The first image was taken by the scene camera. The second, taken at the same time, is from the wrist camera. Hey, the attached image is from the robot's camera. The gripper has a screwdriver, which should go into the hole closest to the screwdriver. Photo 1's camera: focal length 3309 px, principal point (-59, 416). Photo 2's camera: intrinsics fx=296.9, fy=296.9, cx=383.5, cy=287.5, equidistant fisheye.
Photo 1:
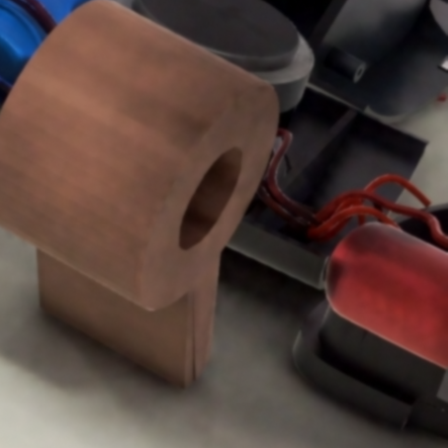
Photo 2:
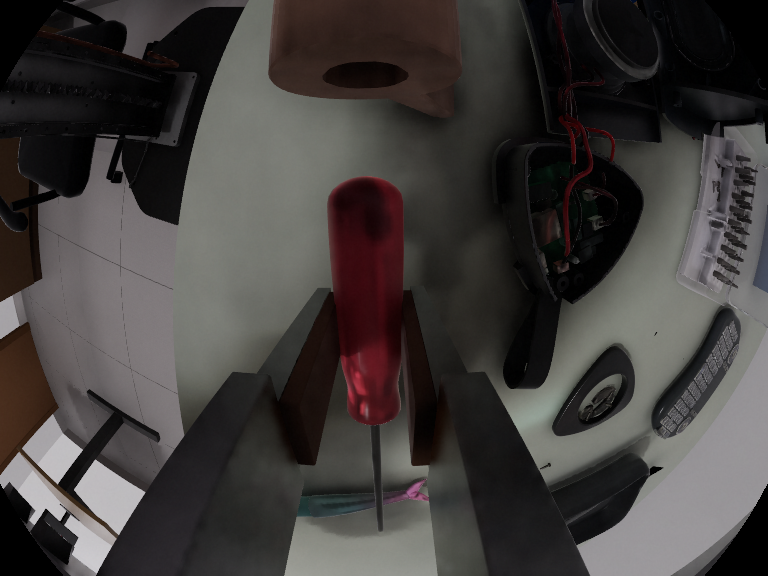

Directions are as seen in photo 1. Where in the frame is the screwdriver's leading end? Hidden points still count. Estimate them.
(335, 254)
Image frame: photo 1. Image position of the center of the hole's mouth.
(210, 198)
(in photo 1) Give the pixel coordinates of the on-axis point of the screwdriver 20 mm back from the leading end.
(434, 306)
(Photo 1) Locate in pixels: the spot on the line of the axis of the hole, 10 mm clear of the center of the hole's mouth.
(258, 224)
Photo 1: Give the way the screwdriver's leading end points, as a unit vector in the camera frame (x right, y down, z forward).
[-0.81, -0.47, 0.34]
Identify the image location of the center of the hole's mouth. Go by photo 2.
(365, 76)
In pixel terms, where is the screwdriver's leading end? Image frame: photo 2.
(364, 176)
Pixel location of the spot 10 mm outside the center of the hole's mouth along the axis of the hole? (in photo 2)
(365, 114)
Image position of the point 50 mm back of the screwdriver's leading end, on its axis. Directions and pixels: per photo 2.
(370, 362)
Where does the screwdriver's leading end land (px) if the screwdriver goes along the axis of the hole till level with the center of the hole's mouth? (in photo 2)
(363, 73)
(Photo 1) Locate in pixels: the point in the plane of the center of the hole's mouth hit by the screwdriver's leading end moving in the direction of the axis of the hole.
(213, 188)
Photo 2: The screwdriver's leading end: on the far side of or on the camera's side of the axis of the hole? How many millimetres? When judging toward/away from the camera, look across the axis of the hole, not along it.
Camera's side, 2.2 mm
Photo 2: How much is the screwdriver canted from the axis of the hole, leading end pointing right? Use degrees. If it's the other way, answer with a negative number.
0
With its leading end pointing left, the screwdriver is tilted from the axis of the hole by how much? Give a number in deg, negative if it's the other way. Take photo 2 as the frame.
0
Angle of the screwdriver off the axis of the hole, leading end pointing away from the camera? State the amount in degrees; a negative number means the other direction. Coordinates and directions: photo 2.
+1
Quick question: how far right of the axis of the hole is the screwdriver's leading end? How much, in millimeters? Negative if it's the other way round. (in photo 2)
-0.4
